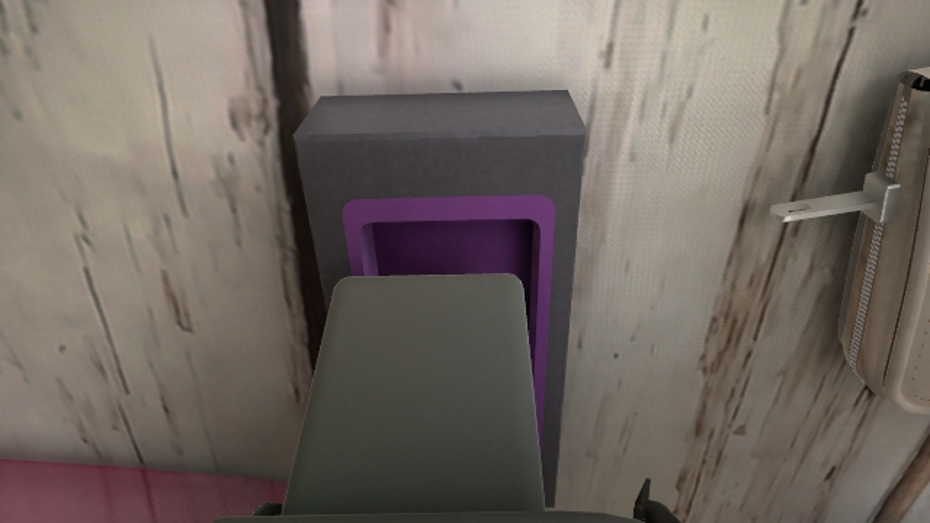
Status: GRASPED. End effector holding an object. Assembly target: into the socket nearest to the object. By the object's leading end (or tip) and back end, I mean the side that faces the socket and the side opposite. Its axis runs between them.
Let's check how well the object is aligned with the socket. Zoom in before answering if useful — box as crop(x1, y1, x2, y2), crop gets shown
crop(220, 3, 740, 523)
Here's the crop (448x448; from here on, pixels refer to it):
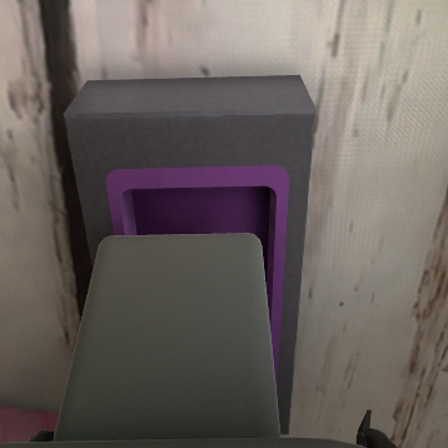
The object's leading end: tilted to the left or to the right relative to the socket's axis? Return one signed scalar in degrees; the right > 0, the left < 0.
-1
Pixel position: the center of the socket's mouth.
x=203, y=303
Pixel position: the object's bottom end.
x=188, y=327
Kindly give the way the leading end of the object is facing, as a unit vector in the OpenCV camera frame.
[0.00, -0.67, 0.74]
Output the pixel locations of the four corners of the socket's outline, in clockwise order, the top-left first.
x=118, y=189, x=277, y=185, x=268, y=390, x=147, y=391
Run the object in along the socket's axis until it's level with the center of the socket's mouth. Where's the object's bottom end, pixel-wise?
x=190, y=297
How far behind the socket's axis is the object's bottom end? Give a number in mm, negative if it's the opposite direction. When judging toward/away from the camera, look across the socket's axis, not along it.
-1.7
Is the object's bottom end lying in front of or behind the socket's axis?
in front
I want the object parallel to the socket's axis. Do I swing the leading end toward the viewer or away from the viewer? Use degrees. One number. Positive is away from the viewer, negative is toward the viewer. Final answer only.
10
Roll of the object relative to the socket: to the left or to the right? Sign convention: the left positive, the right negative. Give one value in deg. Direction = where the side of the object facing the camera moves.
0
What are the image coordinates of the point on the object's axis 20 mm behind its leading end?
x=185, y=398
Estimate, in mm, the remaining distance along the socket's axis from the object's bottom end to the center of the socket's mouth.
11.6 mm
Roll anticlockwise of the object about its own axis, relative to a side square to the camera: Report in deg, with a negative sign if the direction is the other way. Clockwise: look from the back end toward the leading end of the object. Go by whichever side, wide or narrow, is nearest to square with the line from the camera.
5
